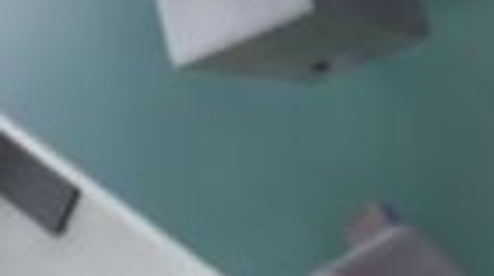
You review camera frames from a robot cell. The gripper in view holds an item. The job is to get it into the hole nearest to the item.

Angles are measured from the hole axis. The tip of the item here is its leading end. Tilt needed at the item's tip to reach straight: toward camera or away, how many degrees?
Toward, 7°
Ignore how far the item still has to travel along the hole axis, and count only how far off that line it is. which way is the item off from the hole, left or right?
left
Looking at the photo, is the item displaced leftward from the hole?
Yes
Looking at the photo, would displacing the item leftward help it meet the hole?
No
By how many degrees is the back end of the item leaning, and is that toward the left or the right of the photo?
18°, toward the right.
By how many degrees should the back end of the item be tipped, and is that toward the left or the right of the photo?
18°, toward the left.
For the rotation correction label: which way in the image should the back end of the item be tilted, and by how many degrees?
Left, 18°
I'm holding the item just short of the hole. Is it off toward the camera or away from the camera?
It's off away from the camera.
